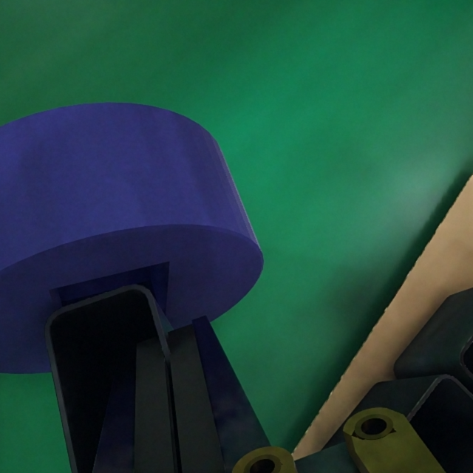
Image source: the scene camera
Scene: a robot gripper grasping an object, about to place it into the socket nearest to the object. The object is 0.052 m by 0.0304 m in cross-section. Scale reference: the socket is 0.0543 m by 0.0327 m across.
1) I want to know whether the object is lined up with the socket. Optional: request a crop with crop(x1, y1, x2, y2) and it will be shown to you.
crop(10, 160, 260, 410)
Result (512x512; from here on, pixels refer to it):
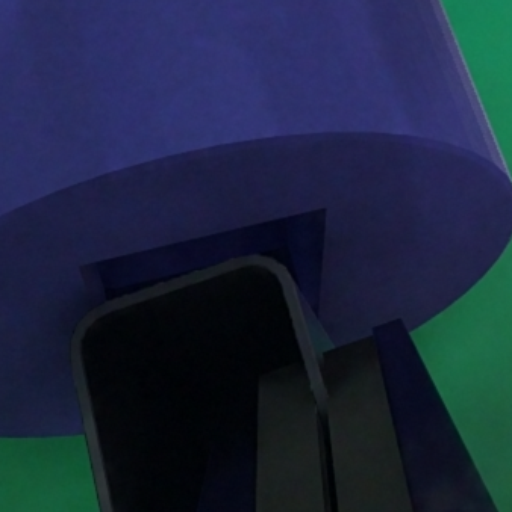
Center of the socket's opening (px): [216, 312]
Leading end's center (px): [220, 331]
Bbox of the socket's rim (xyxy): [77, 207, 326, 396]
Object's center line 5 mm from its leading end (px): [228, 361]
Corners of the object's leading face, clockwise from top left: [75, 310], [265, 245], [330, 348], [186, 398]
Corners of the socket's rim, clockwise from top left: [77, 266], [326, 207], [316, 345], [127, 396]
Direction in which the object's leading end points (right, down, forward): [-0.32, -0.85, 0.41]
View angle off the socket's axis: 68.3°
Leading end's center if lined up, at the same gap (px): [219, 324]
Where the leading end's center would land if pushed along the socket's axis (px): [217, 319]

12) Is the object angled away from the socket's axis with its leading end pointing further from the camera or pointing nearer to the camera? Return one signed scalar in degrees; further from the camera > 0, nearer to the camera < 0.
-0.9

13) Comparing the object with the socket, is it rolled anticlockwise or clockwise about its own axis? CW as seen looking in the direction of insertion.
Anticlockwise

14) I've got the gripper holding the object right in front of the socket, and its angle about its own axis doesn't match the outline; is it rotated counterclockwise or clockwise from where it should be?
It's rotated 12.3° counterclockwise from where it should be.

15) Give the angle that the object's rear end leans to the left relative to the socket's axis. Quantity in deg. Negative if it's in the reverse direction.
-0.4

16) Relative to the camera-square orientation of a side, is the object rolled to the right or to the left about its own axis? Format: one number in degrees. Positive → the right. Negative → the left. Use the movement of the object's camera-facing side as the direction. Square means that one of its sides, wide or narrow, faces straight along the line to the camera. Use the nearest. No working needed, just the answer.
-9.8

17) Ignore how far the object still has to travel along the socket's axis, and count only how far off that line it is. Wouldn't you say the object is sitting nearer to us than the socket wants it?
No

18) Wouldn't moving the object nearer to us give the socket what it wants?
Yes
